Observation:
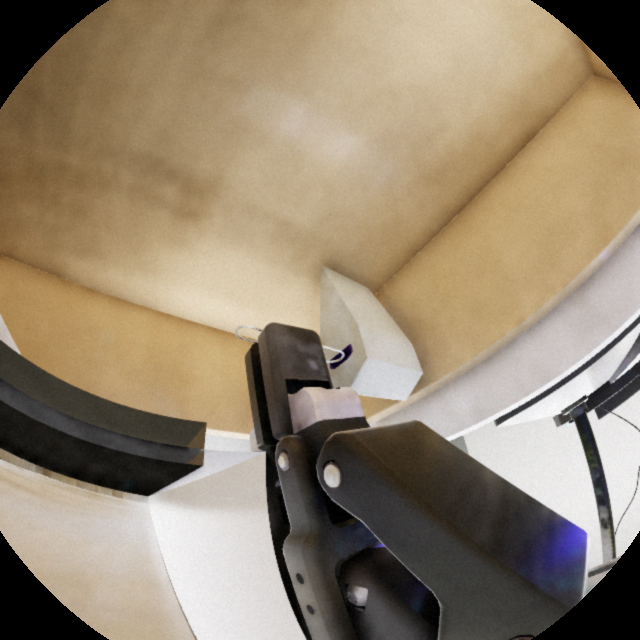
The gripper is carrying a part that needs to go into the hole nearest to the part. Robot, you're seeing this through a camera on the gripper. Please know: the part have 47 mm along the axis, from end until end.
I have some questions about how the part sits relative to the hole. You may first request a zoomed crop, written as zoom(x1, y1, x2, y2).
zoom(300, 310, 400, 410)
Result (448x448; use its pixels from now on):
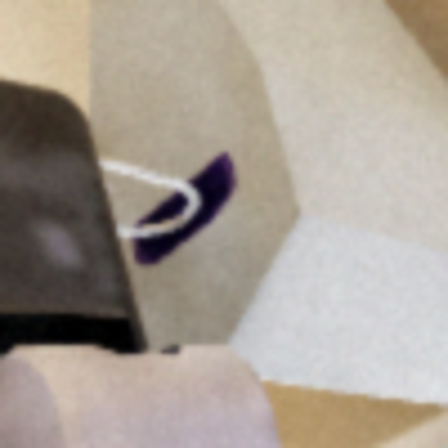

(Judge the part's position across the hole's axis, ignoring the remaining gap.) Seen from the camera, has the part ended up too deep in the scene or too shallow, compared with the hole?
Too shallow

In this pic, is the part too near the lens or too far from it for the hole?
Too near

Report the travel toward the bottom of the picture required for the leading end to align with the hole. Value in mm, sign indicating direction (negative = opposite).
-0.3

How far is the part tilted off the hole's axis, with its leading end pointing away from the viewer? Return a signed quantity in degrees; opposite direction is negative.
0
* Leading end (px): (188, 219)
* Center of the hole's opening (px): (182, 214)
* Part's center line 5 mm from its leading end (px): (147, 207)
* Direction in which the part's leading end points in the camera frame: [0.81, 0.30, 0.51]
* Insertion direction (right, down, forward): [0.81, 0.29, 0.51]
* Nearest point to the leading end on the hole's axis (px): (161, 209)
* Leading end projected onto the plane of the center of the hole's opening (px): (209, 224)
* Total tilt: 1°
